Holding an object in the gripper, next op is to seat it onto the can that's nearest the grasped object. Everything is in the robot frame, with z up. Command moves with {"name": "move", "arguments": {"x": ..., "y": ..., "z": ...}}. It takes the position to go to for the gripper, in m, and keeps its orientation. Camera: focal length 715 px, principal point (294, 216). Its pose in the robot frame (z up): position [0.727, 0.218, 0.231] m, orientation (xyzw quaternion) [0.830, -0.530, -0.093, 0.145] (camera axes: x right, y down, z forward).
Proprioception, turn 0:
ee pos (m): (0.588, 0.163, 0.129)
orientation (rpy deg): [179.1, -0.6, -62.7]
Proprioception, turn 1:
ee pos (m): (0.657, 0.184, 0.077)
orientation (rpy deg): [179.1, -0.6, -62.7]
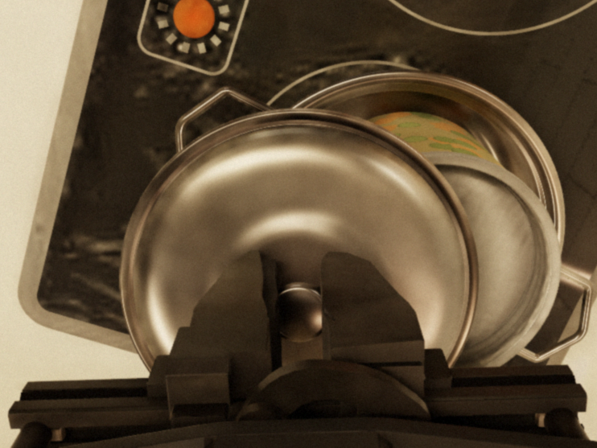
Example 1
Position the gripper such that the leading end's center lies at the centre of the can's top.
{"name": "move", "arguments": {"x": 0.672, "y": 0.153, "z": 0.073}}
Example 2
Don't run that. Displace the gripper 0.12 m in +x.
{"name": "move", "arguments": {"x": 0.777, "y": 0.184, "z": 0.077}}
